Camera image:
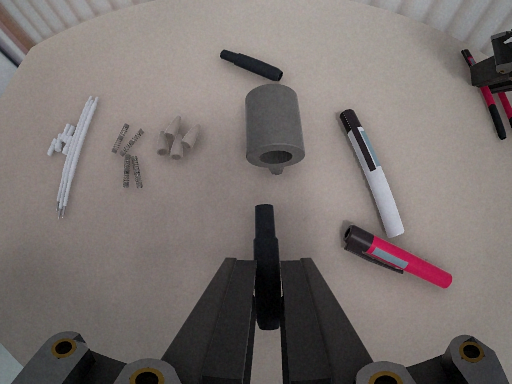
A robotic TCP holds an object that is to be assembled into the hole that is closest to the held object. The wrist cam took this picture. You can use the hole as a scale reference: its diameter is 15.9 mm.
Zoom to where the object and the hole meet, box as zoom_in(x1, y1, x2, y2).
zoom_in(130, 70, 390, 330)
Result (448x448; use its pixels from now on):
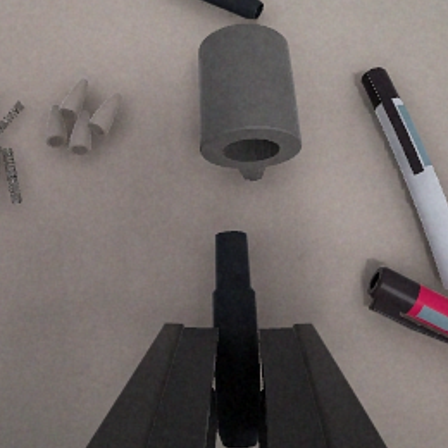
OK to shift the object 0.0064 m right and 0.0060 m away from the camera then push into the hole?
No. Tilt the object's back end 4° away from the camera, pivoting on its leading end. Then make that move, and guide it straight in.
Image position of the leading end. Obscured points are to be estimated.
(230, 235)
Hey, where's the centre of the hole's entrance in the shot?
(251, 150)
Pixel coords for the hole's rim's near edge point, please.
(251, 138)
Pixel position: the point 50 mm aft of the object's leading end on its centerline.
(239, 442)
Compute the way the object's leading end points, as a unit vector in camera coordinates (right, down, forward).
[-0.04, -0.95, 0.32]
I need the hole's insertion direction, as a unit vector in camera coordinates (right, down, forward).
[-0.03, -0.97, 0.25]
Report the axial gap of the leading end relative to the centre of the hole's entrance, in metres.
0.0245 m
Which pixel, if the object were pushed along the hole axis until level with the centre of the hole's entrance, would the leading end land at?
(226, 143)
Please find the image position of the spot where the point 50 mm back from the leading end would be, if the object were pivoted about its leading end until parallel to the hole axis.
(238, 438)
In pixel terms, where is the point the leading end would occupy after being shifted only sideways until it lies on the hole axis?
(256, 238)
